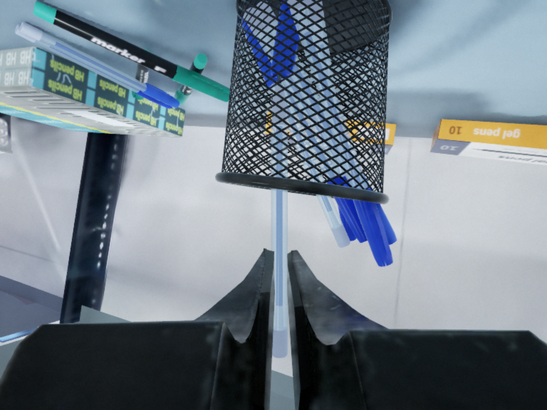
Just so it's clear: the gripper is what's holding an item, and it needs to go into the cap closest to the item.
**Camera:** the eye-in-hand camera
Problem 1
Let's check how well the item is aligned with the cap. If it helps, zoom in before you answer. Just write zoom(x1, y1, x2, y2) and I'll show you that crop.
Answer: zoom(230, 0, 330, 100)
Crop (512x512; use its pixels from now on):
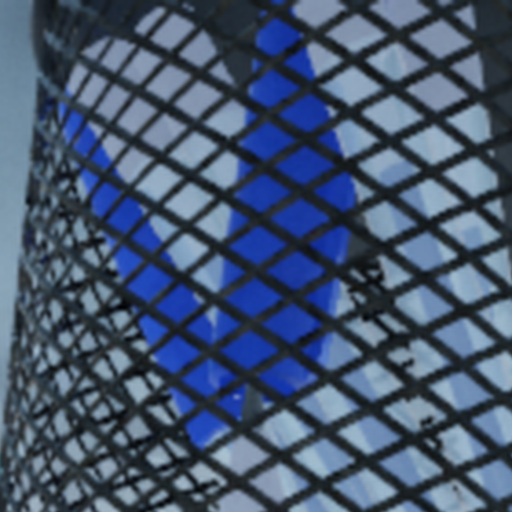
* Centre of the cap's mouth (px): (257, 387)
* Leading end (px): (253, 368)
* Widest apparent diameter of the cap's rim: 80 px
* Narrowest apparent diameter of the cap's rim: 28 px
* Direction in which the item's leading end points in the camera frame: [0.00, -1.00, 0.02]
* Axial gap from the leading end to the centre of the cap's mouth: 0.0017 m
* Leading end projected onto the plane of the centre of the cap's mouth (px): (255, 349)
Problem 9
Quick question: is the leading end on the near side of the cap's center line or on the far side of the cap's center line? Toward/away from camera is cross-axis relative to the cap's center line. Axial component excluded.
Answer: Near side
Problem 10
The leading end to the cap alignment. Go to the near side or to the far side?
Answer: Far side
